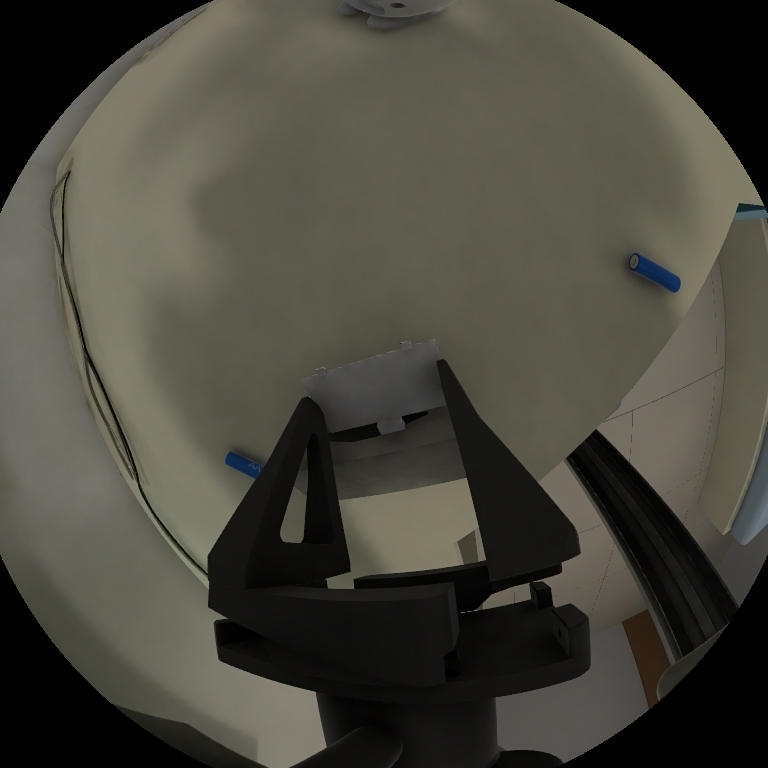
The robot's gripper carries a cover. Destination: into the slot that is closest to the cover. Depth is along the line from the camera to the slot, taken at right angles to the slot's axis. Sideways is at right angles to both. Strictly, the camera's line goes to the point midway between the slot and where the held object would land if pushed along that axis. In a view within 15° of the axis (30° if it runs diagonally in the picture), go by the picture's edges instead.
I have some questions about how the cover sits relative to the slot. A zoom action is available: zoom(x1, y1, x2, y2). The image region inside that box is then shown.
zoom(220, 260, 520, 560)
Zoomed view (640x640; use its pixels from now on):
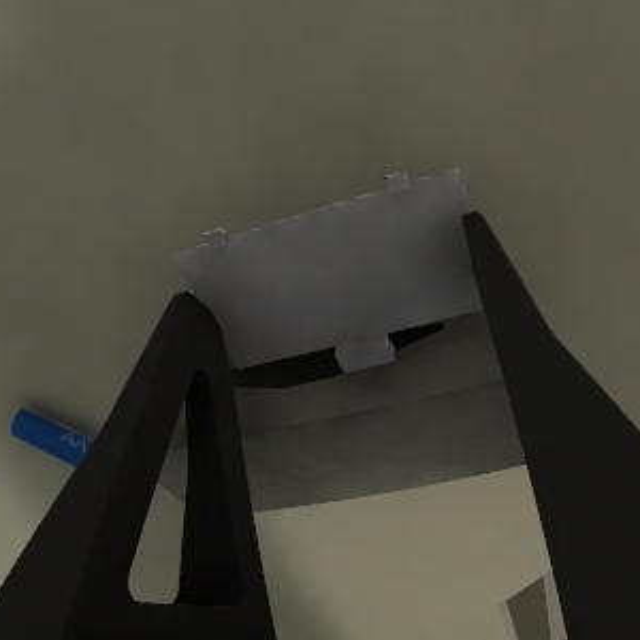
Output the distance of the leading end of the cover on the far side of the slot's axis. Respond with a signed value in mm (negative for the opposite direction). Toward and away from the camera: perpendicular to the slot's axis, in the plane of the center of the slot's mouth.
-12.6
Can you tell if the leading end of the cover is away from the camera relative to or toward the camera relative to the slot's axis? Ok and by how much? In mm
toward, 12.6 mm
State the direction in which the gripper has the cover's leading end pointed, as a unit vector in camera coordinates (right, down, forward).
[0.34, 0.80, 0.49]
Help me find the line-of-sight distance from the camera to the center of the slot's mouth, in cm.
14.3 cm
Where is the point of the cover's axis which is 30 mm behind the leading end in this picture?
[316, 244]
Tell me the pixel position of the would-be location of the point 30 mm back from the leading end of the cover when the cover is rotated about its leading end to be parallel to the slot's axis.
[315, 260]
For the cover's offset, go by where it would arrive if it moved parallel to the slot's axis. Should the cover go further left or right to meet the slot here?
left
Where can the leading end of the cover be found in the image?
[369, 360]
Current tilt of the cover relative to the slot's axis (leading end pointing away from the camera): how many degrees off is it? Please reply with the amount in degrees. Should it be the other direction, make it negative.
-9
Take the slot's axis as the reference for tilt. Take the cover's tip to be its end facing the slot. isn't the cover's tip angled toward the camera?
yes
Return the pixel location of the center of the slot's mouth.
[310, 364]
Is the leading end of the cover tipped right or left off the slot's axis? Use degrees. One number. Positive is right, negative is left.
-4
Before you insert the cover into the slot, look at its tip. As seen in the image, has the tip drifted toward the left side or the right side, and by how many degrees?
The left side, 4 degrees
